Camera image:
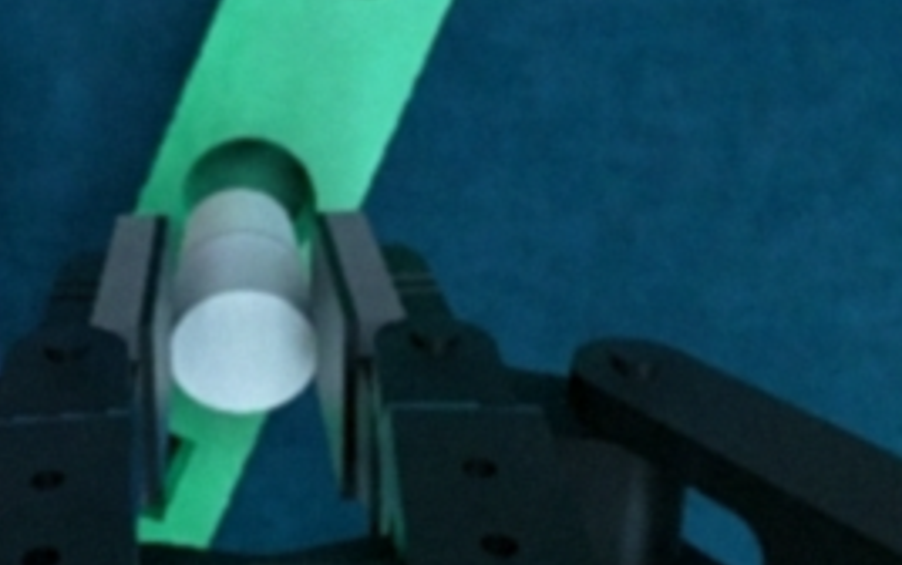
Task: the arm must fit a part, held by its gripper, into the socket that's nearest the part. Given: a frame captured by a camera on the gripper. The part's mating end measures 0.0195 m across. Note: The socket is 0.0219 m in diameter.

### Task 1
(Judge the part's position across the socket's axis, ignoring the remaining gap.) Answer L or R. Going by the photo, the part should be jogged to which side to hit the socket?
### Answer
R
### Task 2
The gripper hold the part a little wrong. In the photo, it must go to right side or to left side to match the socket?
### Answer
Right side
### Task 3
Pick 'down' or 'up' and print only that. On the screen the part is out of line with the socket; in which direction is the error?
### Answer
down
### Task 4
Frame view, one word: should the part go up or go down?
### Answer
up
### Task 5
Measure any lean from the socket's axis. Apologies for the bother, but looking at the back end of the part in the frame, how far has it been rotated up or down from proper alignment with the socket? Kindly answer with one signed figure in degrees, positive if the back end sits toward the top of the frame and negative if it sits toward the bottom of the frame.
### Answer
-20°
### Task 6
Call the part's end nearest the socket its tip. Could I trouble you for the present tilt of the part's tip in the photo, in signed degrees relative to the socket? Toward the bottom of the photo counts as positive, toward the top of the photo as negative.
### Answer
-20°
